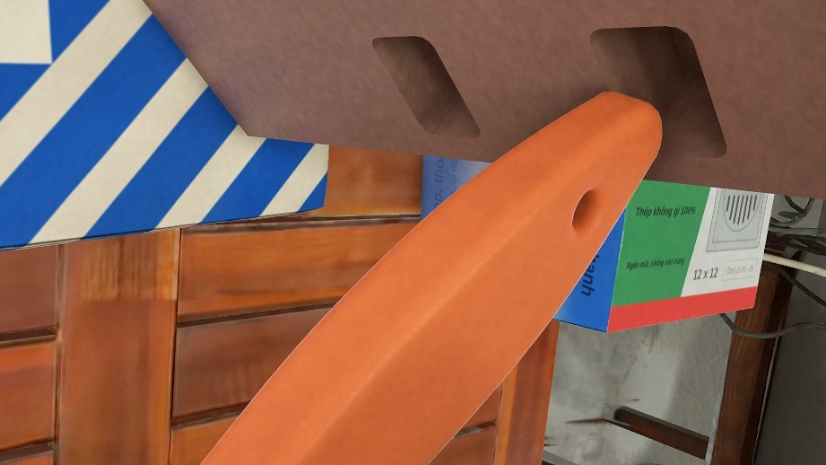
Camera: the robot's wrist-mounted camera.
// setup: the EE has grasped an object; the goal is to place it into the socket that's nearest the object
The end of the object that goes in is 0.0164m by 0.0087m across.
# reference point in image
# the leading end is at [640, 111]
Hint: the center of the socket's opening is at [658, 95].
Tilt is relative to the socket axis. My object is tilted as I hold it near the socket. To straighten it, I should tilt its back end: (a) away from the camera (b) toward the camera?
b
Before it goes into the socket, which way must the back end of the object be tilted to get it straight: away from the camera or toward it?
The back end must be tilted 6° toward the camera.
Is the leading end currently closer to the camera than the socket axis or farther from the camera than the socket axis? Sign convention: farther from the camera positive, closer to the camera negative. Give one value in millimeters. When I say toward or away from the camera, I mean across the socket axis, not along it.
2.5
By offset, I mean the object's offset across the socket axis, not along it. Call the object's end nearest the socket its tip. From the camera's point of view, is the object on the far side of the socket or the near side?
The far side
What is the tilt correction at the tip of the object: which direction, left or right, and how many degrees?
Left, 8°
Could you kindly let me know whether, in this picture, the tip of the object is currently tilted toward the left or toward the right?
The tip is tilted toward the right.
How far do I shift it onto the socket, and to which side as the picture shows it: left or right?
0.7 mm to the right
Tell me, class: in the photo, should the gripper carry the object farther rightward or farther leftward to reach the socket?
It should carry it farther rightward.
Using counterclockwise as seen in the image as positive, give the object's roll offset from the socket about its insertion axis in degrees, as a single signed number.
-10
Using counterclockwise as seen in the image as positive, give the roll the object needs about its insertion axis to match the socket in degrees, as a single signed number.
10
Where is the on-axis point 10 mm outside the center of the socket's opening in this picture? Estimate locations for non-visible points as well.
[618, 155]
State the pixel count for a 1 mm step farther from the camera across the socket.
5.7
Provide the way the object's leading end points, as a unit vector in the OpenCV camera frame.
[0.69, -0.70, 0.18]
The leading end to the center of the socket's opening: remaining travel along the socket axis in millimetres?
1.3 mm
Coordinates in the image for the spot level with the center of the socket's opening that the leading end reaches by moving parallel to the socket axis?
[645, 104]
